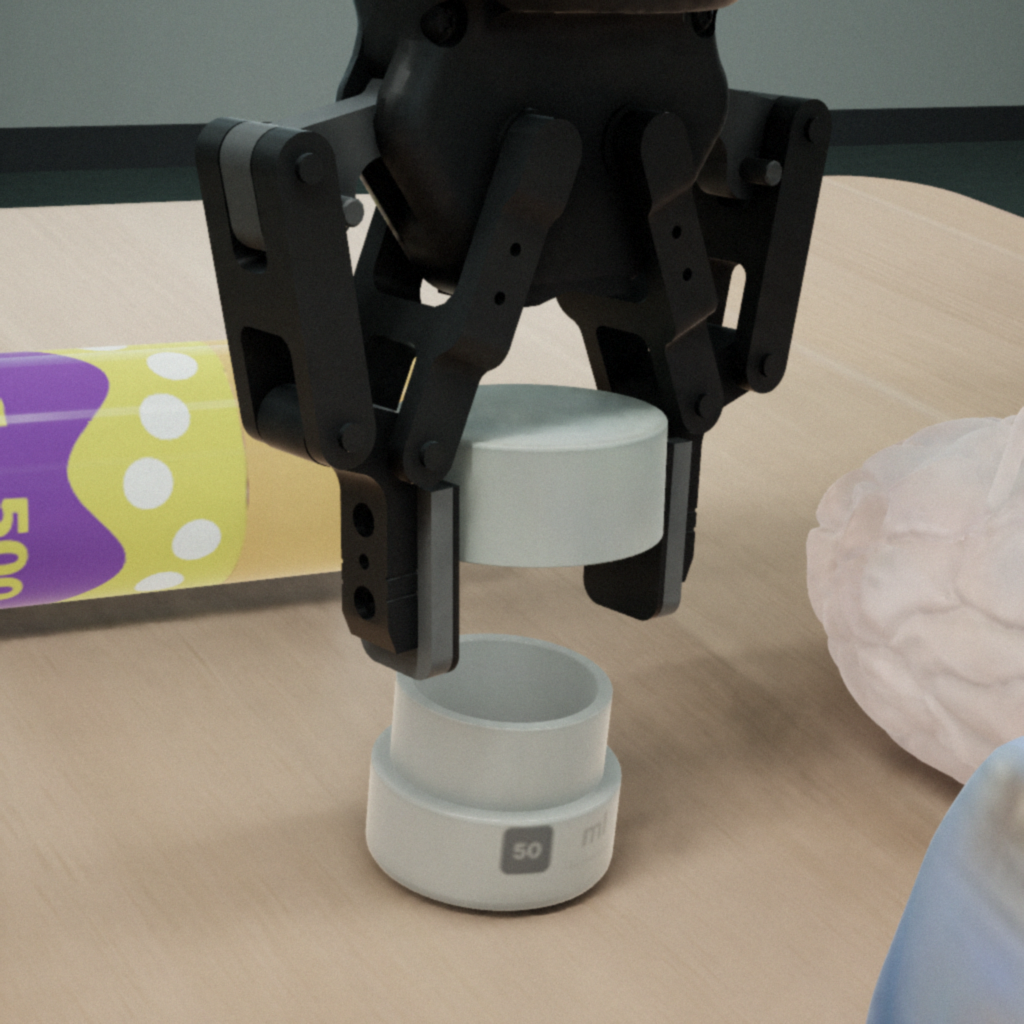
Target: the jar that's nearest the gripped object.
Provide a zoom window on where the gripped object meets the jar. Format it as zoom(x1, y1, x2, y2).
zoom(220, 240, 770, 790)
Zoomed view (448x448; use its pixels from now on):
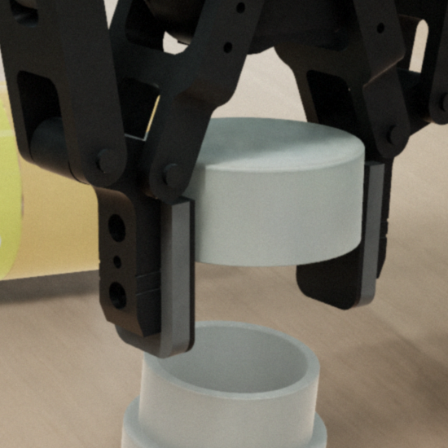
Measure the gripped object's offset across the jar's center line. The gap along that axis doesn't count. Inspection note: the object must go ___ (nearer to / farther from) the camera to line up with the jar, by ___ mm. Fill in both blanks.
Farther from, 4.7 mm
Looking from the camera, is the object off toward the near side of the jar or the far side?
Near side
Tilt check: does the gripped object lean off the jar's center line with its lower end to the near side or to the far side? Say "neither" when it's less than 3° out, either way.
Near side
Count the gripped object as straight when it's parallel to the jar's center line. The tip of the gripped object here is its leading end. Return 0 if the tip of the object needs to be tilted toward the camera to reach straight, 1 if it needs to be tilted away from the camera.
1
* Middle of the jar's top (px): (231, 357)
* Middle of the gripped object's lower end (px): (249, 234)
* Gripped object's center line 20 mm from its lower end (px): (251, 153)
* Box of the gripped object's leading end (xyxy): [138, 205, 360, 267]
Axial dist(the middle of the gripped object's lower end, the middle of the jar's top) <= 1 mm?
No
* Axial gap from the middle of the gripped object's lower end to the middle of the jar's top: 35.0 mm
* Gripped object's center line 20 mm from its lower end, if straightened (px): (257, 155)
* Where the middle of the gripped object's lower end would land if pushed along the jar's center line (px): (236, 366)
